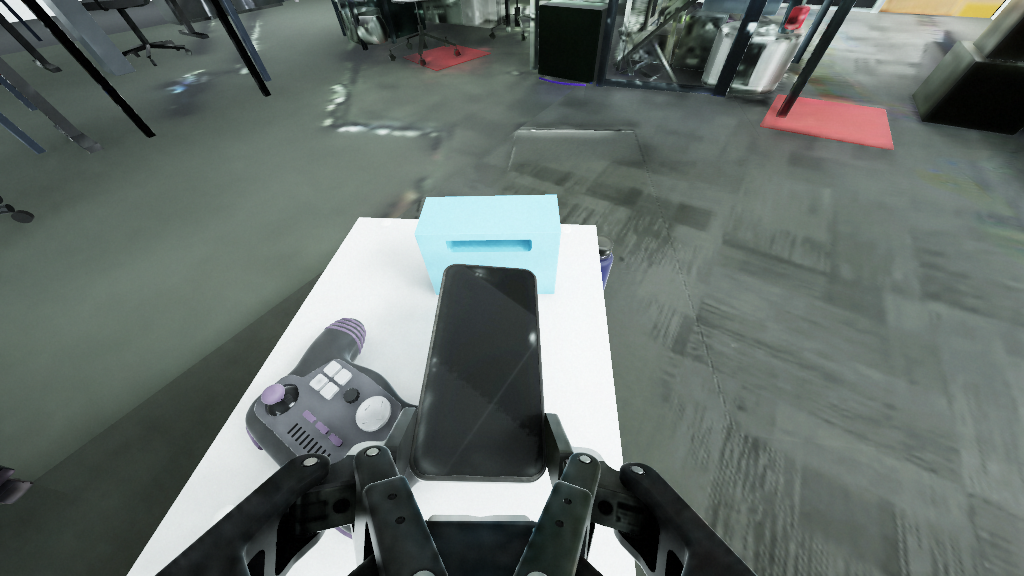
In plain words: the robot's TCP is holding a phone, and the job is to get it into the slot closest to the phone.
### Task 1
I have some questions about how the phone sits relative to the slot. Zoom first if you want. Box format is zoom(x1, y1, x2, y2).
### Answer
zoom(350, 190, 720, 560)
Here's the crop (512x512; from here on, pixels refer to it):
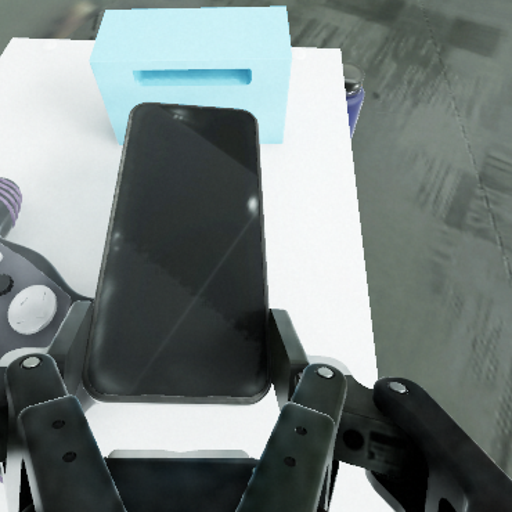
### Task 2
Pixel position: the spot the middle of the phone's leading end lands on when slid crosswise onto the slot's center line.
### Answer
(188, 118)
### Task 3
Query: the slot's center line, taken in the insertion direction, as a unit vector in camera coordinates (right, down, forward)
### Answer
[0.02, -0.77, 0.64]
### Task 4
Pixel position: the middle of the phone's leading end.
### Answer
(195, 110)
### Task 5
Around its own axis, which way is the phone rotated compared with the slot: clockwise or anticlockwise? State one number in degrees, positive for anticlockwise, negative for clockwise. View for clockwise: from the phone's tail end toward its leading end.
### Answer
-8
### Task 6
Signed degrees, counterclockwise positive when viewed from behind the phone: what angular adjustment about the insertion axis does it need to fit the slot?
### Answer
+8
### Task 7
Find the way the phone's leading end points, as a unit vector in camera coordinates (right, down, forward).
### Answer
[0.00, -0.78, 0.62]
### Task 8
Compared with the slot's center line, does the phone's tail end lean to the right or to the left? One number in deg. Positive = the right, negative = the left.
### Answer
1
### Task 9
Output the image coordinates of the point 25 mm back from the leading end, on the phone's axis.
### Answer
(192, 147)
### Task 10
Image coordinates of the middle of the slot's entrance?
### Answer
(192, 77)
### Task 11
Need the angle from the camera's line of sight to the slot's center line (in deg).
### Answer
43
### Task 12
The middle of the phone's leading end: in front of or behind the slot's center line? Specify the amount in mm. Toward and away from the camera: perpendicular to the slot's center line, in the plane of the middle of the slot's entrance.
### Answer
8 mm in front
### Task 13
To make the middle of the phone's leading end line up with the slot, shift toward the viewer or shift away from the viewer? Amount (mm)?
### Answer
8 mm away
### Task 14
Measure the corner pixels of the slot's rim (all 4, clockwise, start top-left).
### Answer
(131, 70), (251, 68), (251, 85), (136, 86)
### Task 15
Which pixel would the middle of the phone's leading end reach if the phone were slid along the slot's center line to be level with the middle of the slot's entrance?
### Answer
(198, 68)
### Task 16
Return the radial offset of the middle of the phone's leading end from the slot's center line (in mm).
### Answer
8
